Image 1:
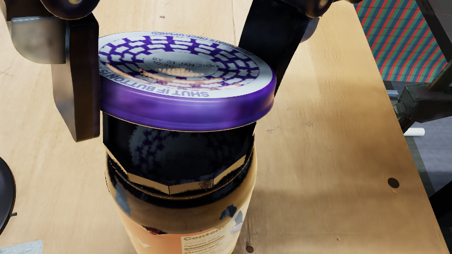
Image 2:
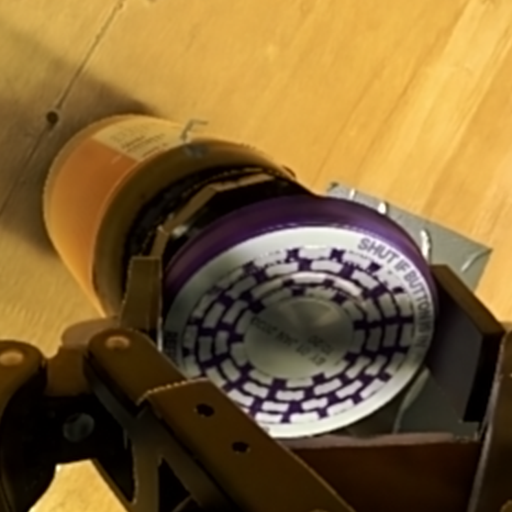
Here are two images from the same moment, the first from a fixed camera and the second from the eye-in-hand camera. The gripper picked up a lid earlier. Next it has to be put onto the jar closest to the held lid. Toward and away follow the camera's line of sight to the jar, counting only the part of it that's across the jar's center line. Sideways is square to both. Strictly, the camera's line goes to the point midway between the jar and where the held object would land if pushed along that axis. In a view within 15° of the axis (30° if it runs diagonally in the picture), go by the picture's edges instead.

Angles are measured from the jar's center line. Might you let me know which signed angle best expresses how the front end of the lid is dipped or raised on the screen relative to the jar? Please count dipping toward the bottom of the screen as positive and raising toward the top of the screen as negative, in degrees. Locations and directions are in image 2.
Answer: -25.8°
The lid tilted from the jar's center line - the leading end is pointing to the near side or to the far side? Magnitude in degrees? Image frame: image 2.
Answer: far side, 3.5°
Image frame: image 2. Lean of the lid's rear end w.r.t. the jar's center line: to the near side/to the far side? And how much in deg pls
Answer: near side, 3.5°
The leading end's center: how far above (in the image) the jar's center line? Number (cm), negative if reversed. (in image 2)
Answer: 0.0
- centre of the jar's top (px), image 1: [180, 115]
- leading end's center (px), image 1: [179, 83]
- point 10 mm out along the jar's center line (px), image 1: [179, 99]
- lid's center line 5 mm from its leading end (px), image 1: [180, 70]
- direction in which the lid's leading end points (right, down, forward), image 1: [-0.15, 0.86, 0.48]
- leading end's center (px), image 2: [294, 319]
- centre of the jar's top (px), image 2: [259, 295]
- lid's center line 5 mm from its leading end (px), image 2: [297, 332]
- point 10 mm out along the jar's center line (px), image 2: [277, 307]
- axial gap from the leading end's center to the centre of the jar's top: 1.9 cm
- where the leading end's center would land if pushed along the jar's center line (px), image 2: [258, 293]
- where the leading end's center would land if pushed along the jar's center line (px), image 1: [181, 116]
